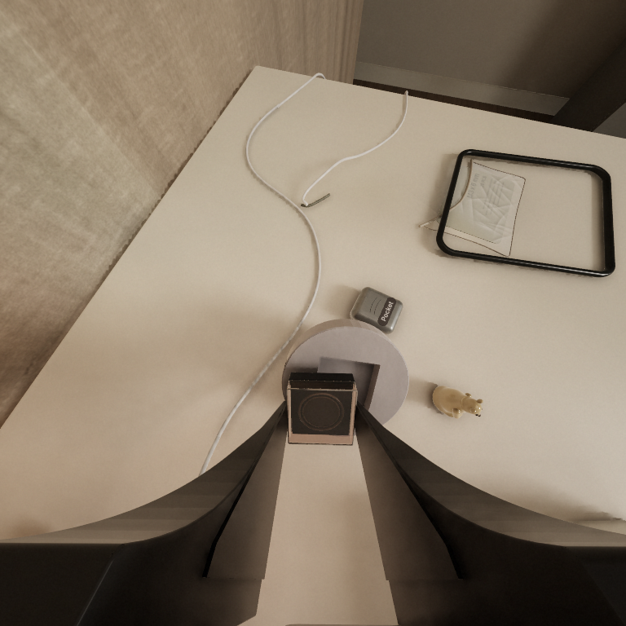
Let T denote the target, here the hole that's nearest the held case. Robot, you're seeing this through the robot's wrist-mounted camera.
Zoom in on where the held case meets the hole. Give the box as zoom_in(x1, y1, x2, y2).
zoom_in(170, 270, 400, 500)
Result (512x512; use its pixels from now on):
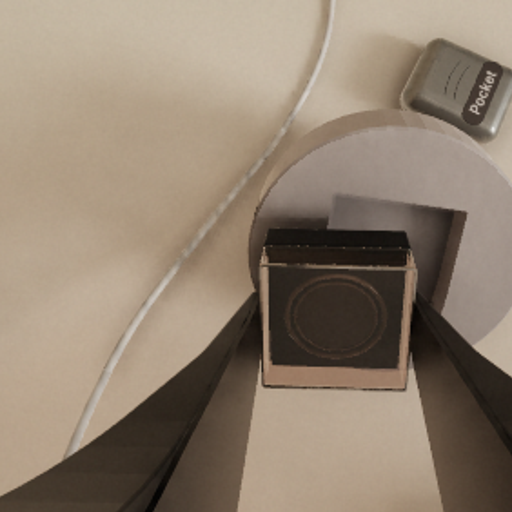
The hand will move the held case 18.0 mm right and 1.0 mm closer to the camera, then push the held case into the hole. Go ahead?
No. Twist the held case 8° clockwise, as seen from its back end. Then make that move, and push it straight in.
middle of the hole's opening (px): (388, 260)
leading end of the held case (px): (335, 286)
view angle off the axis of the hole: 36°
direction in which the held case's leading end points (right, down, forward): [0.02, -0.28, 0.96]
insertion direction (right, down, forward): [0.02, -0.27, 0.96]
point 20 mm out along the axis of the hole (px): (397, 303)
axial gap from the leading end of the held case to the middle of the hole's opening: 9.0 mm
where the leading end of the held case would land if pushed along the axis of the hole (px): (334, 268)
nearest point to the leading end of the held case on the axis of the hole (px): (392, 278)
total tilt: 0°
